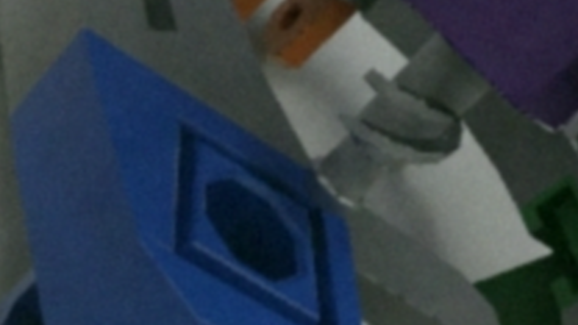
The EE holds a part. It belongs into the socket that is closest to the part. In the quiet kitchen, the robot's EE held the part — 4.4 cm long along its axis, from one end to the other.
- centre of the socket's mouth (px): (256, 224)
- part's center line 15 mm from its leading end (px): (420, 101)
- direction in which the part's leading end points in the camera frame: [-0.55, 0.70, 0.46]
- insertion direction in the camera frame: [-0.57, 0.64, 0.51]
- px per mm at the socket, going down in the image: 10.1
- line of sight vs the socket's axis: 59°
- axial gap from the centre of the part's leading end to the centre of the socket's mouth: 3.4 mm
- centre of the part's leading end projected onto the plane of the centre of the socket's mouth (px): (298, 216)
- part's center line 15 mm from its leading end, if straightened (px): (426, 110)

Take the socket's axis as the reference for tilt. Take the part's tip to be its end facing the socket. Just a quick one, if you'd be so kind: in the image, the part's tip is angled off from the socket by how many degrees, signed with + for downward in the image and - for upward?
+4°

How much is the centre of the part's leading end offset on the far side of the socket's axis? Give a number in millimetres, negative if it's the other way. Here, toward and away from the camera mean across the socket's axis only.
7.9

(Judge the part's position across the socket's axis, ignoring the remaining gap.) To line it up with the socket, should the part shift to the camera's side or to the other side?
the camera's side
